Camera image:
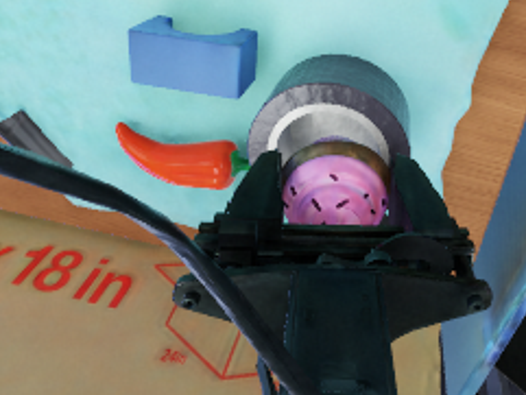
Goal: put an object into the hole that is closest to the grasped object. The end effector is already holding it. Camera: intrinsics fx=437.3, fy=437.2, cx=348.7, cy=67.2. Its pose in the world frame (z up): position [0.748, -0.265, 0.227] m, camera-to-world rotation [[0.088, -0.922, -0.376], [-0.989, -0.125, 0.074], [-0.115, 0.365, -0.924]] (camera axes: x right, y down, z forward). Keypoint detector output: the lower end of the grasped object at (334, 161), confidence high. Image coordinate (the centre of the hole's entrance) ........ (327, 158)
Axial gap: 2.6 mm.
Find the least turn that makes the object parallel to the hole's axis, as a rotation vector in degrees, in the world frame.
[-9, -1, 0]
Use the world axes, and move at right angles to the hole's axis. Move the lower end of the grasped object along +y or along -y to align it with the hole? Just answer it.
+y
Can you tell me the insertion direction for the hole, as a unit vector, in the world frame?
[0.00, 0.00, -1.00]
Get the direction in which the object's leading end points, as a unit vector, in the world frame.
[-0.01, 0.16, -0.99]
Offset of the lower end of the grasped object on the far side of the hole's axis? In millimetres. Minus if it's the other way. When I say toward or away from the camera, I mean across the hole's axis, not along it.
-2
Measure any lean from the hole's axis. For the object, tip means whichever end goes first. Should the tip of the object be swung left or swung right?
It should be swung right.
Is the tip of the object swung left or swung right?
It's swung left.
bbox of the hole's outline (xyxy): [275, 111, 380, 203]
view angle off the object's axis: 34°
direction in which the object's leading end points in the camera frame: [-0.04, -0.37, 0.93]
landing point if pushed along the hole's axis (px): (335, 158)
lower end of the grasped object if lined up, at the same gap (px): (326, 161)
